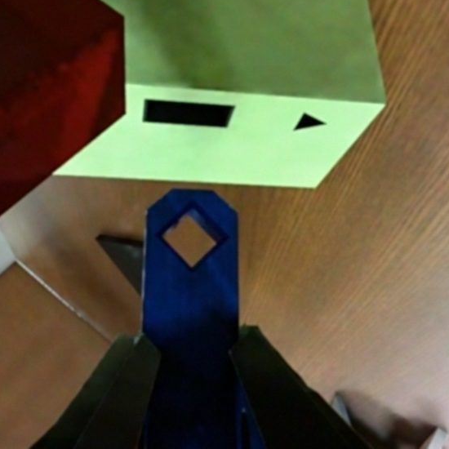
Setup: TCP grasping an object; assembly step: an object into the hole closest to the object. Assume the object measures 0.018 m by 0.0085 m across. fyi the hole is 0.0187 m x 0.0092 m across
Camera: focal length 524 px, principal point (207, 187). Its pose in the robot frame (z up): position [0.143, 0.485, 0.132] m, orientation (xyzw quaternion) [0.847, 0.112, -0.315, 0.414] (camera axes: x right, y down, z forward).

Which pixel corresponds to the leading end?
(190, 194)

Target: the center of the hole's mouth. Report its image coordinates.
(187, 114)

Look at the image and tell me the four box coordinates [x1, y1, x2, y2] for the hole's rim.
[145, 99, 232, 127]

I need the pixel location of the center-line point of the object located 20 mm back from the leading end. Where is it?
(189, 293)

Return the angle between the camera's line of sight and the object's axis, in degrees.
74

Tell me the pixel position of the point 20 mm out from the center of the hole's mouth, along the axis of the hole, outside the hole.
(188, 194)

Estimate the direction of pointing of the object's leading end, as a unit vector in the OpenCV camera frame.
[0.00, -0.96, 0.29]

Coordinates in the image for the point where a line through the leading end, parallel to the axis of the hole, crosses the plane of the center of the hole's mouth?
(190, 105)

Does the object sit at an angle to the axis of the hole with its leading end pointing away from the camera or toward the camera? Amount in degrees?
8 degrees toward

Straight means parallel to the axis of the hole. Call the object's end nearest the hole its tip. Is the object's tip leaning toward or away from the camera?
It's leaning toward the camera.

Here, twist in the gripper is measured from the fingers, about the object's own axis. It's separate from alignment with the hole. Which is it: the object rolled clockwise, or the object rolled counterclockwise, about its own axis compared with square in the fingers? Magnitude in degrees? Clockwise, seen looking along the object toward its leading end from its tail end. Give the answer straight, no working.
7 degrees clockwise

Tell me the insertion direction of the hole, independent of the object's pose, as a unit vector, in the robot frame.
[-0.61, 0.26, -0.75]

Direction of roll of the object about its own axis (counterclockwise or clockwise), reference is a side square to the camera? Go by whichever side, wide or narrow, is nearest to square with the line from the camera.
Clockwise

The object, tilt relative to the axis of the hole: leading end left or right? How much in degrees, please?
1 degree right

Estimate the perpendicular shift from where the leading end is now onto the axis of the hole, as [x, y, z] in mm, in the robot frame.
[-1.2, -3.2, -0.1]

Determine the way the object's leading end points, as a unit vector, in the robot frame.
[-0.55, 0.38, -0.74]

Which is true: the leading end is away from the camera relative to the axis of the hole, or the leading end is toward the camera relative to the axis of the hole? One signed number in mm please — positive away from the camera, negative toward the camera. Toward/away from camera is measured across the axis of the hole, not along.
-3.3

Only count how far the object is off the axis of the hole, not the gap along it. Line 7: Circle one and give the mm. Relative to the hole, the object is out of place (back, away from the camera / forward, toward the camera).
Forward, toward the camera, 3.3 mm
